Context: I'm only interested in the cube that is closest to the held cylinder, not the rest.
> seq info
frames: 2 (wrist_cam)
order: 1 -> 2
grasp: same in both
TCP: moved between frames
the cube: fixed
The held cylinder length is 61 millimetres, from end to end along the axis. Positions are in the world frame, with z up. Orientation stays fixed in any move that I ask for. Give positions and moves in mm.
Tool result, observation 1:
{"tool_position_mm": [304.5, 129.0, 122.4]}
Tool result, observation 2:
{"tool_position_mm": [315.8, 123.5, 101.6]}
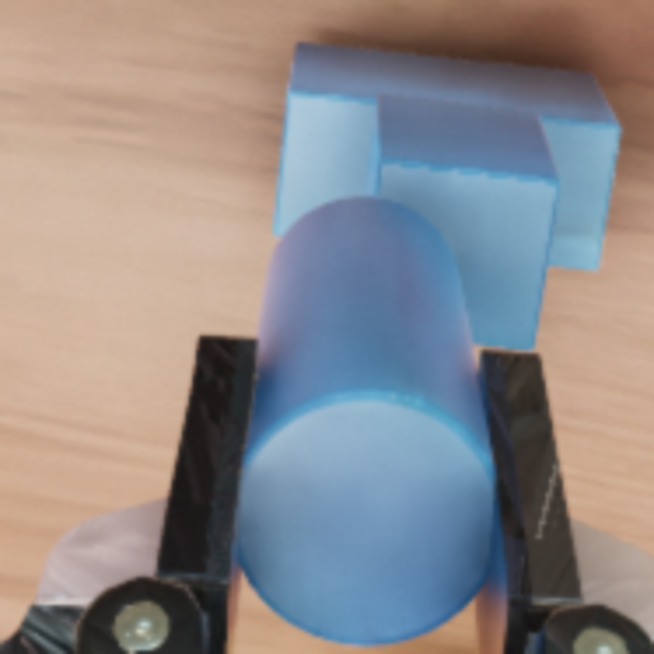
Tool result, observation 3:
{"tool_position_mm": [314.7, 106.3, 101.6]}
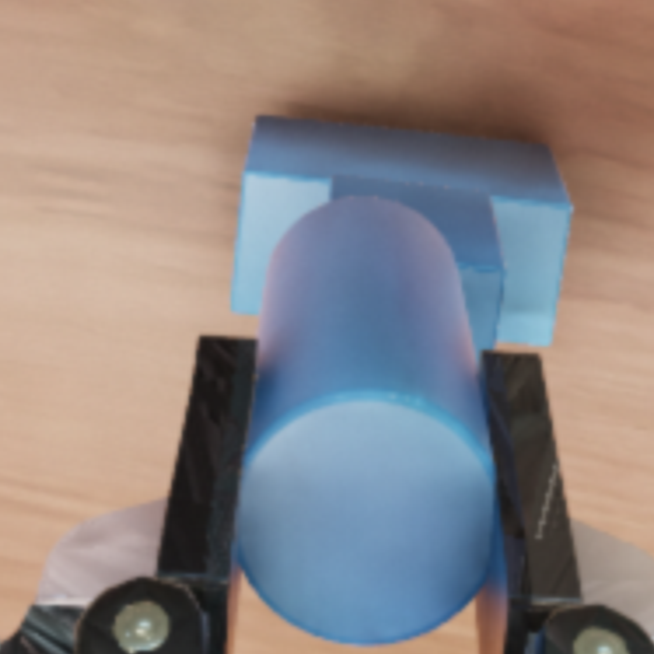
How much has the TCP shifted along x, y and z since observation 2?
[-1.1, -17.2, 0.0]
